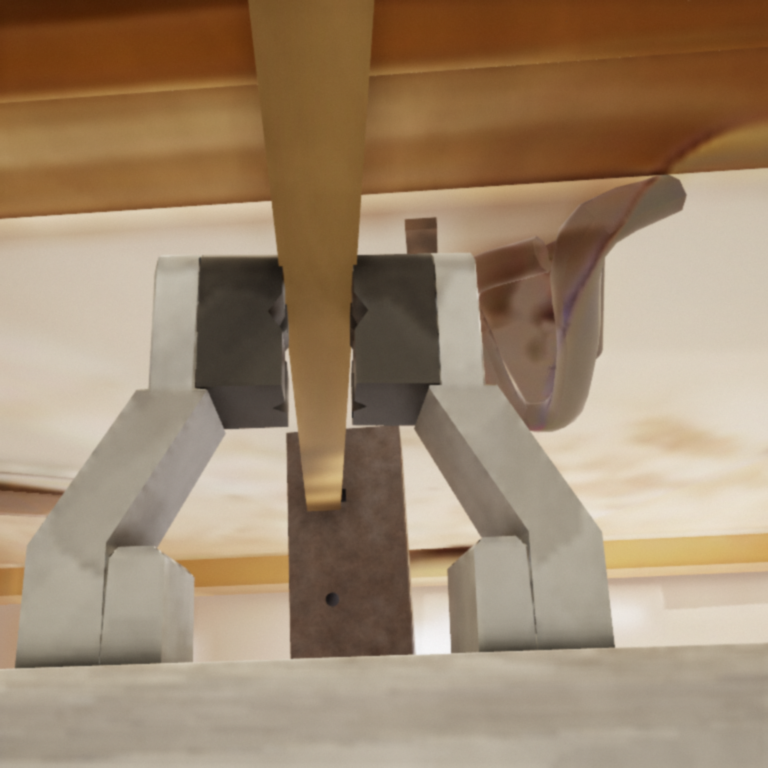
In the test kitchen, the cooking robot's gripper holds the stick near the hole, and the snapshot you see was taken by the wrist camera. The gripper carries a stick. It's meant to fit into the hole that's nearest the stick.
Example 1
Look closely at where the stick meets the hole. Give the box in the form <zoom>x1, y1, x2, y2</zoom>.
<zoom>270, 450, 370, 550</zoom>
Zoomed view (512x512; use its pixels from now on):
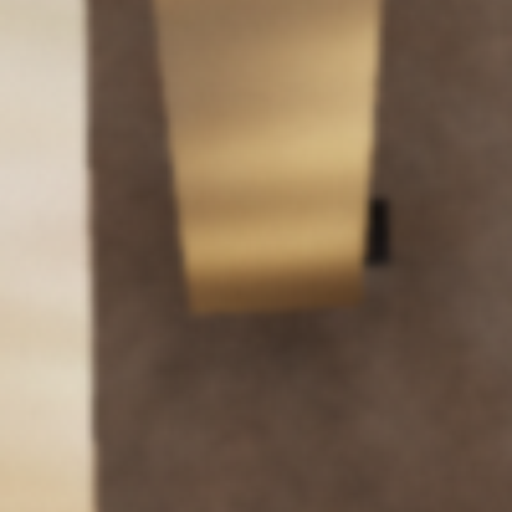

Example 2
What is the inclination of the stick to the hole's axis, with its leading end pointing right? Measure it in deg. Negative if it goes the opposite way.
-6

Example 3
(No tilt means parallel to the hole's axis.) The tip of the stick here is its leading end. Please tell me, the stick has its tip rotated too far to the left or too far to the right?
Too far to the left.

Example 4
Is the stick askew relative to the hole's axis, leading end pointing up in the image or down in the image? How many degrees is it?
1° up

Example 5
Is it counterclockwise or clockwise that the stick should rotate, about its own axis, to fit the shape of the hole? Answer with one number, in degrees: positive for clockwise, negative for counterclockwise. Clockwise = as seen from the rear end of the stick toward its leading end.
0

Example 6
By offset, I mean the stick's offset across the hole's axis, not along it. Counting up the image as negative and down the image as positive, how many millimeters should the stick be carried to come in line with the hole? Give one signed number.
-4 mm
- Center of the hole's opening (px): (301, 236)
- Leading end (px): (274, 282)
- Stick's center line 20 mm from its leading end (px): (272, 199)
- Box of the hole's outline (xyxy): [212, 197, 390, 275]
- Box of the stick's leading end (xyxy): [189, 251, 360, 314]
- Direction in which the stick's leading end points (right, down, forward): [-0.06, 0.33, 0.94]

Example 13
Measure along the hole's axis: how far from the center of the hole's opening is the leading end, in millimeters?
Can't tell exactly from nearly end-on: roughly 0 to 18 mm. A side view would settle it.
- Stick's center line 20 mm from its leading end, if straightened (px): (227, 195)
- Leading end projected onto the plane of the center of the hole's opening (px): (292, 315)
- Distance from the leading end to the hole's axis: 4 mm
